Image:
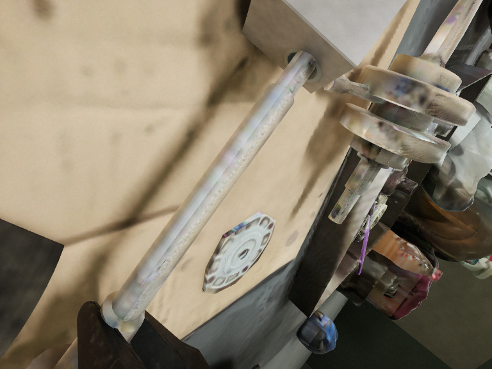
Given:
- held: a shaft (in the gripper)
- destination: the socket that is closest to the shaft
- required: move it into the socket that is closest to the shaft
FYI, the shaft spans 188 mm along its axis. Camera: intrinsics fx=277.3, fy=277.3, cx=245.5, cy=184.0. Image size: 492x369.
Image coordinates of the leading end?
[305, 61]

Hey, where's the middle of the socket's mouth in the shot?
[301, 66]

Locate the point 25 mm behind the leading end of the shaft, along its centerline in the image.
[267, 113]

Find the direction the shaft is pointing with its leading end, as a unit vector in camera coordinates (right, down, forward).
[0.58, -0.81, 0.02]

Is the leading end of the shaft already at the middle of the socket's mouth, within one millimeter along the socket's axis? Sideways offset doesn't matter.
Yes

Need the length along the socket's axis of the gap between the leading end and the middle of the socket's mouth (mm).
0.8

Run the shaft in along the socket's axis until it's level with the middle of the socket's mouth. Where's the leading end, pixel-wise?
[306, 59]

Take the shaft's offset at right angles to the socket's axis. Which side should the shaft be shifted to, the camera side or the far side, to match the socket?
The far side, 7.0 mm.

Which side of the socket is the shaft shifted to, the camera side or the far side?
The camera side, 7.0 mm.

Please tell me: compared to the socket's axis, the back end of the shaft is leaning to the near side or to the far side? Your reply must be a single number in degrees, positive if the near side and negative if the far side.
+1

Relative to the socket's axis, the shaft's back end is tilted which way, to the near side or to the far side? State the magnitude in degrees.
1 degree to the near side
